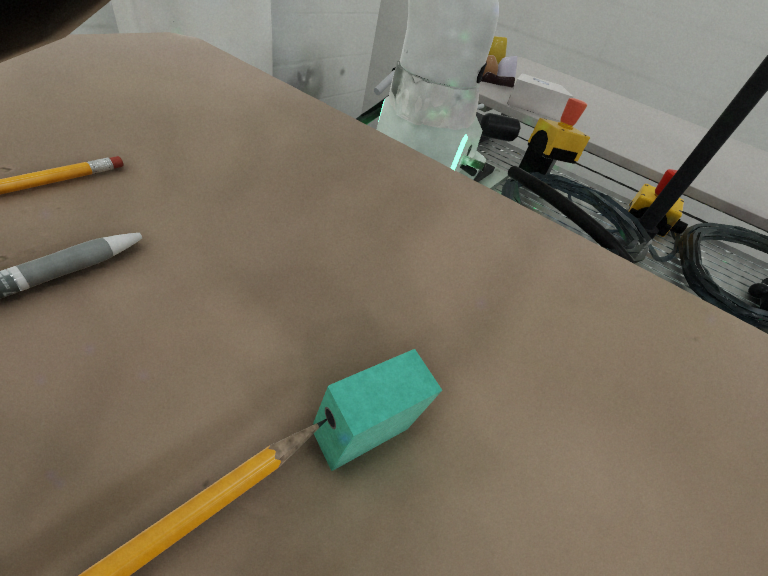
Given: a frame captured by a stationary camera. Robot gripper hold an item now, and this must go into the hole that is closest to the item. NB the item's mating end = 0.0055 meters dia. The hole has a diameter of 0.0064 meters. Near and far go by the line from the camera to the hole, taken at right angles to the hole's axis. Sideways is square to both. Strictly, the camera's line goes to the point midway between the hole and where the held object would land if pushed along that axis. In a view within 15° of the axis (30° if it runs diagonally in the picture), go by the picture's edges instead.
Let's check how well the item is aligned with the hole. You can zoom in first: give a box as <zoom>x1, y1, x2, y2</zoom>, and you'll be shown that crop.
<zoom>240, 360, 370, 490</zoom>
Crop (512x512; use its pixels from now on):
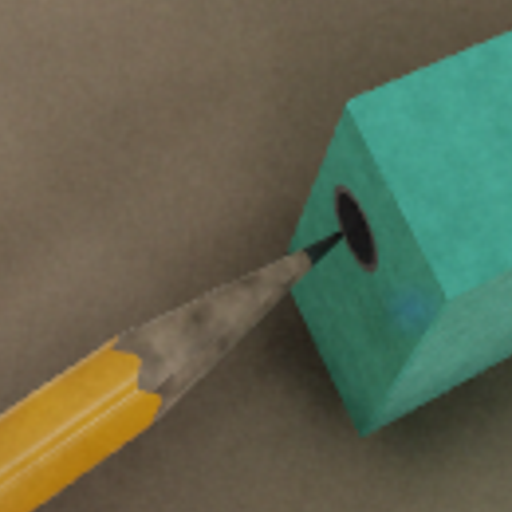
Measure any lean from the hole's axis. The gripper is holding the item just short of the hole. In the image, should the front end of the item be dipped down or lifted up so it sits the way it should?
down
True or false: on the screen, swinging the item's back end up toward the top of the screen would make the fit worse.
False
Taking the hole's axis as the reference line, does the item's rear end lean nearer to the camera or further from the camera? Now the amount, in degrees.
Nearer, 1°
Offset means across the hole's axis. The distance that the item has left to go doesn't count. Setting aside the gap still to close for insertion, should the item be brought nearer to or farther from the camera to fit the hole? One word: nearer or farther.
nearer
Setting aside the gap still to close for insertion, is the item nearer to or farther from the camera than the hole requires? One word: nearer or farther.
farther
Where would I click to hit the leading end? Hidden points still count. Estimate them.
x=342, y=233
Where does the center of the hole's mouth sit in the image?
x=355, y=228
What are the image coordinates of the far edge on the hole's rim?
x=344, y=233
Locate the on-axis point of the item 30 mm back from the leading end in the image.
x=14, y=463
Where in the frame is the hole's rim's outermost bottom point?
x=369, y=264
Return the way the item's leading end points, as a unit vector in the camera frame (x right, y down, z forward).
[0.73, -0.38, 0.56]
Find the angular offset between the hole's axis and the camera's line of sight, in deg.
72°
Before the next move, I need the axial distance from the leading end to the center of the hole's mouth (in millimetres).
0.5 mm
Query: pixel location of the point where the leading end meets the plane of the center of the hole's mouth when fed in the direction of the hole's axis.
x=348, y=230
